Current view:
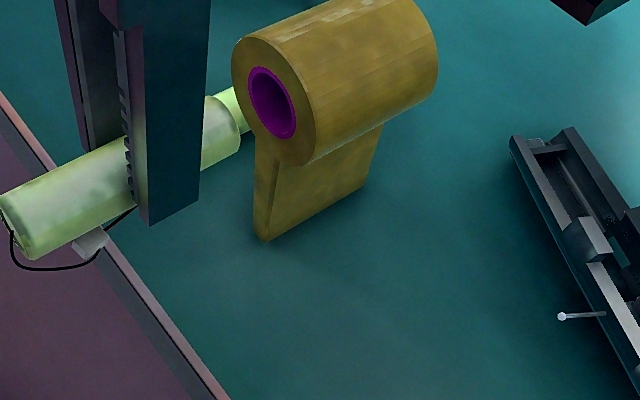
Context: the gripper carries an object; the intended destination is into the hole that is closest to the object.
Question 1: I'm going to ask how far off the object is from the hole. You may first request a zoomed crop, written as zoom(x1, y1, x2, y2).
zoom(0, 10, 390, 400)
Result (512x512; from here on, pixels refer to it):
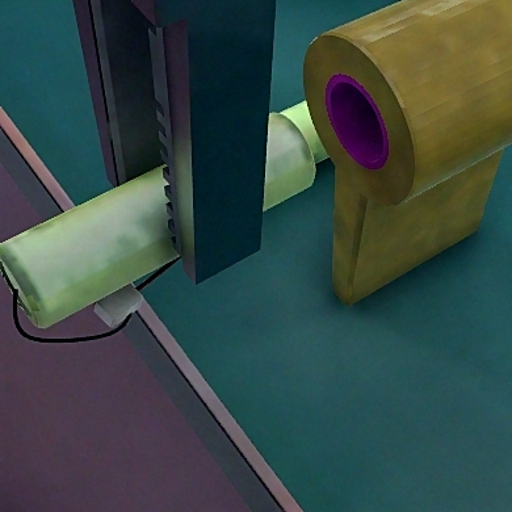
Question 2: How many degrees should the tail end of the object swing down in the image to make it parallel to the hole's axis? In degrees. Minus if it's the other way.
-1
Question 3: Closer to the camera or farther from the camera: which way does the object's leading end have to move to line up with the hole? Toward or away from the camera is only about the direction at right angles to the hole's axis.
Closer
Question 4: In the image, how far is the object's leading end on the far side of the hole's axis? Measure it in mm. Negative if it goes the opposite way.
4.9
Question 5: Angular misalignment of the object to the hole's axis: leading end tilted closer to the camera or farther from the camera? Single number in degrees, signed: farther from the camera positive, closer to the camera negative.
-1
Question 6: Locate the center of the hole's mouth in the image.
(356,122)
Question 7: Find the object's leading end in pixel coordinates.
(295,147)
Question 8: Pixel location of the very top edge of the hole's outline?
(337,83)
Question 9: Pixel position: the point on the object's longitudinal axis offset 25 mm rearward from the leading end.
(170,211)
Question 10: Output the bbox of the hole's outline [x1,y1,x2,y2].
[330, 82, 383, 162]
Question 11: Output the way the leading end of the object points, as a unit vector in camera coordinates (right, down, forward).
[0.76, -0.46, 0.45]
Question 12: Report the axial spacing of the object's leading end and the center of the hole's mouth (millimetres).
10.5
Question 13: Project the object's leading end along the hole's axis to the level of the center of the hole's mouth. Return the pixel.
(342,124)
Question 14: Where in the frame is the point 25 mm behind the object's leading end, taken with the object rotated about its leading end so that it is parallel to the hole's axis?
(169,207)
